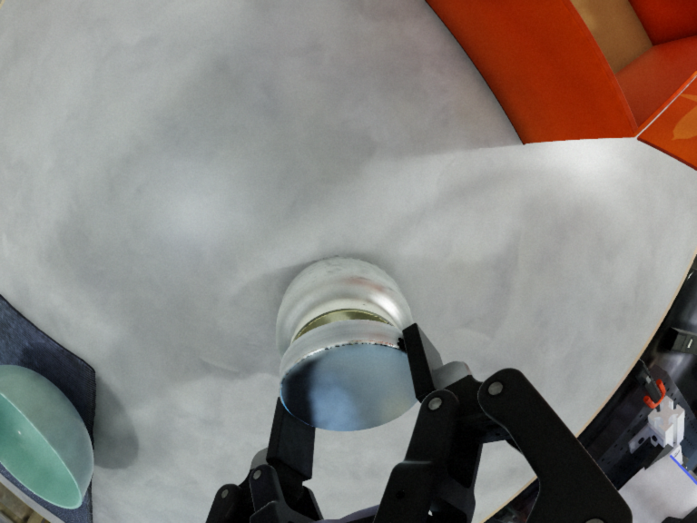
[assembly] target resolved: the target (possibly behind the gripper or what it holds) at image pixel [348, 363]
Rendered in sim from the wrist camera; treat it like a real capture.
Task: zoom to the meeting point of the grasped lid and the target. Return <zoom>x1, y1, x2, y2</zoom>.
<zoom>260, 220, 510, 470</zoom>
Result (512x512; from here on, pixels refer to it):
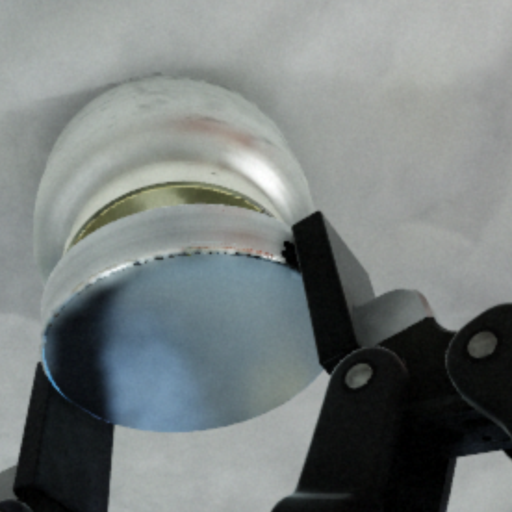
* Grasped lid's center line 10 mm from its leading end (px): [191, 346]
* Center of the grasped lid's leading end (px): [186, 311]
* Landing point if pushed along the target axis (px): [183, 282]
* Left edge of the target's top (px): [59, 306]
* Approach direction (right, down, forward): [-0.06, -0.25, 0.97]
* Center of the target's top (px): [181, 294]

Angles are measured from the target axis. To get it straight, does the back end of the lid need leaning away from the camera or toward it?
Toward the camera

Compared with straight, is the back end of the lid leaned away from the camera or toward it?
Away from the camera
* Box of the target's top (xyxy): [59, 181, 301, 388]
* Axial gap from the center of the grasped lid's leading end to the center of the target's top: 12.7 mm

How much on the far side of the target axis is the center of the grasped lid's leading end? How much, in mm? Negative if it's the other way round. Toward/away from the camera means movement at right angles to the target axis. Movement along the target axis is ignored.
-3.3

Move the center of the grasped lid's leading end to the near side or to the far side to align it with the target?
Far side
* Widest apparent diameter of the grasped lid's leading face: 287 px
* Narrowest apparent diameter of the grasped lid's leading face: 188 px
